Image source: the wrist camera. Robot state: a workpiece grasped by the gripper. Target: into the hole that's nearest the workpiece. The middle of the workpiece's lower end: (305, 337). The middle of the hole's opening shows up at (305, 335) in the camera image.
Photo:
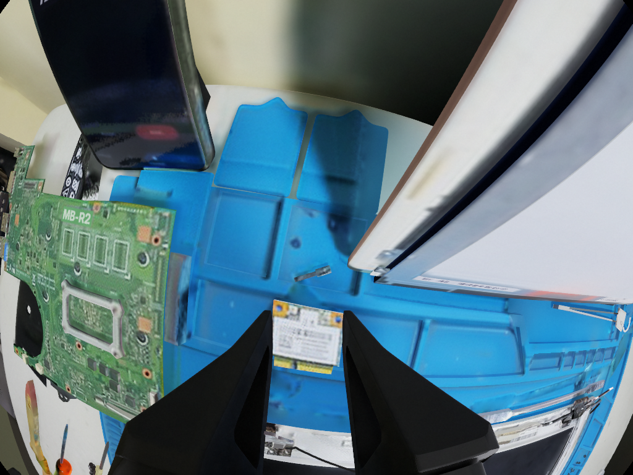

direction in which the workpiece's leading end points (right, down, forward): [-0.02, 0.16, 0.99]
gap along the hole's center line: 4.9 mm
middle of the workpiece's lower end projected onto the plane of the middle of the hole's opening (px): (306, 334)
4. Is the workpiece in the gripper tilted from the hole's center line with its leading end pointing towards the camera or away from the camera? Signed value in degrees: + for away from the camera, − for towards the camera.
4.1
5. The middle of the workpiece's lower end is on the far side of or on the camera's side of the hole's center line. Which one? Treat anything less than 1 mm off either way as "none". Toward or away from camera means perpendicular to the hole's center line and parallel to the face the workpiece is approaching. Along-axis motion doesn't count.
none
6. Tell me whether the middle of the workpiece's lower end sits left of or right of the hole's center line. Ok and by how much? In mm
0.5 mm right
